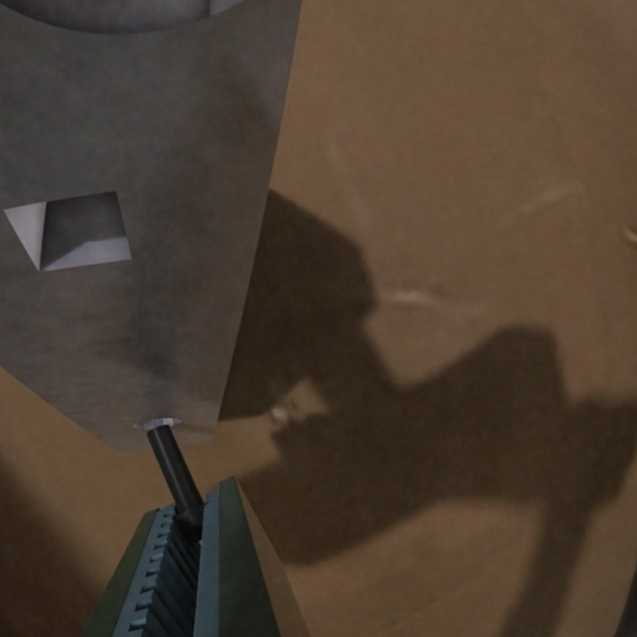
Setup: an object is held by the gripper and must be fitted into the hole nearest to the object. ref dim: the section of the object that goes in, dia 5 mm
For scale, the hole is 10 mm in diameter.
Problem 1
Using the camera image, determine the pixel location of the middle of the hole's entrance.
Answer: [157, 424]
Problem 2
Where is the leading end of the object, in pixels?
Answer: [157, 429]
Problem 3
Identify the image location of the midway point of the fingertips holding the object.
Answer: [214, 544]
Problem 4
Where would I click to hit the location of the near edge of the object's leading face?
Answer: [157, 426]
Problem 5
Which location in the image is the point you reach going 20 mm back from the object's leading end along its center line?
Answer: [199, 523]
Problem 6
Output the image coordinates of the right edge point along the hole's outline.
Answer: [181, 421]
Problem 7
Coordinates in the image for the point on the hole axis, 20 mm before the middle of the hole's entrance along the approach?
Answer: [168, 522]
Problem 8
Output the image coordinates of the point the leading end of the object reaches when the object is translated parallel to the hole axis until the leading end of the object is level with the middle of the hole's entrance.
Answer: [157, 422]
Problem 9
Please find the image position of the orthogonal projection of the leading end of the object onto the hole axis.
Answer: [157, 431]
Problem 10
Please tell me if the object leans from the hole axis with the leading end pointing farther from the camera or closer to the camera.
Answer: Farther
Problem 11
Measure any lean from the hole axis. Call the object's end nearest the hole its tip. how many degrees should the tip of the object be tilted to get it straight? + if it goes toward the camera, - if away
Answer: +4°
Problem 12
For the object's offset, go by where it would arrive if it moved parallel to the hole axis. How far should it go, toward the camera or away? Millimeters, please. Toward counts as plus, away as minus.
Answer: -2.0 mm
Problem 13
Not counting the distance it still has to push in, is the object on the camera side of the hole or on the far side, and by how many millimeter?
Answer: On the camera side, 2.0 mm.
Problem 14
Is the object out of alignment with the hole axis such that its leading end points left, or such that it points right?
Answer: Left
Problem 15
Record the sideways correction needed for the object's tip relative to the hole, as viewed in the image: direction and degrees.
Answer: Right, 16°
